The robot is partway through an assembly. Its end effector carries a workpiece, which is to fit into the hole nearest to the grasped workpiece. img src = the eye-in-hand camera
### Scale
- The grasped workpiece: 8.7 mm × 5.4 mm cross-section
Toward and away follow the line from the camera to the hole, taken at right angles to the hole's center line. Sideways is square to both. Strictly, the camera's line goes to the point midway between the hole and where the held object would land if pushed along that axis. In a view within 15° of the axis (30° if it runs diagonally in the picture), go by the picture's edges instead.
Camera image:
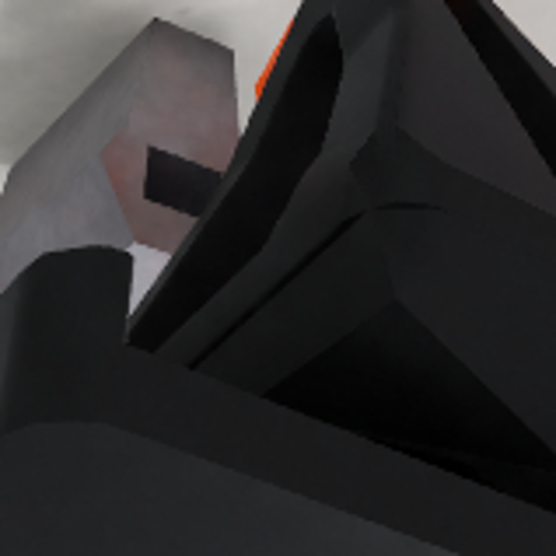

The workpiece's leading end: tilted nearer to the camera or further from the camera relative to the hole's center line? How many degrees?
Nearer, 5°
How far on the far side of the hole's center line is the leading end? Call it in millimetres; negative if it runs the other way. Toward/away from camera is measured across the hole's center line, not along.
4.3
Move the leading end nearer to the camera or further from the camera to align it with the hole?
Nearer
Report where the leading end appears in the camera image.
[260, 102]
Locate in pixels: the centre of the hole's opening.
[183, 185]
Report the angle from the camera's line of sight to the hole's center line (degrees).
42°
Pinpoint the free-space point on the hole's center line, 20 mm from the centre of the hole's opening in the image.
[260, 119]
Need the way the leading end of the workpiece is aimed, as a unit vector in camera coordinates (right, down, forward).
[-0.54, 0.55, 0.64]
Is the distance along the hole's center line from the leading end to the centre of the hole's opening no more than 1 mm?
No
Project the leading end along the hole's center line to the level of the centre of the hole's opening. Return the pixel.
[192, 161]
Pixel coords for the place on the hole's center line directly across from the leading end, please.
[251, 126]
